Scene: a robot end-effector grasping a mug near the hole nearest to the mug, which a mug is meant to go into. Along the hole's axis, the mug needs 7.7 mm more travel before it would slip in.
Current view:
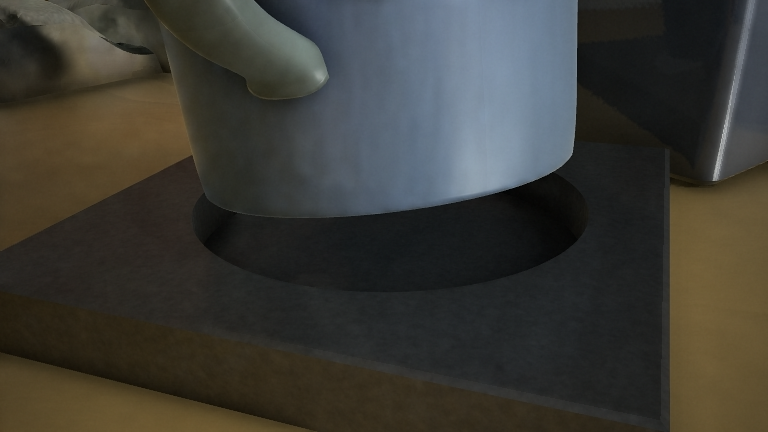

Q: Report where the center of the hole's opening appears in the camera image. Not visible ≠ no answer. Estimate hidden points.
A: (389, 197)
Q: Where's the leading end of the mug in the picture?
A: (387, 165)
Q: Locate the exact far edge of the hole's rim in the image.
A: (388, 141)
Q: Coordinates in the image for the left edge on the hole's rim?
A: (197, 200)
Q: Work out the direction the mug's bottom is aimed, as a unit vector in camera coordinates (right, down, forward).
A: [0.12, 0.96, 0.27]
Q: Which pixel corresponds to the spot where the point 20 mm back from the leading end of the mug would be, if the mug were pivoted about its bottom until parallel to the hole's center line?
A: (386, 73)
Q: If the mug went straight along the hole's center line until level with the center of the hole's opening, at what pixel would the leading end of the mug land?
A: (388, 198)
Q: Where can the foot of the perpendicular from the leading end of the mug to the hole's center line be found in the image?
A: (388, 164)
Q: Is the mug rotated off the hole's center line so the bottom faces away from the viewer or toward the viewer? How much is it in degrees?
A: toward, 7°
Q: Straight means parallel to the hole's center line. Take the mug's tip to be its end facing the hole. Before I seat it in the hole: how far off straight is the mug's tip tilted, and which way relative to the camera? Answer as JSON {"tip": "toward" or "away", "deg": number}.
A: {"tip": "toward", "deg": 7}
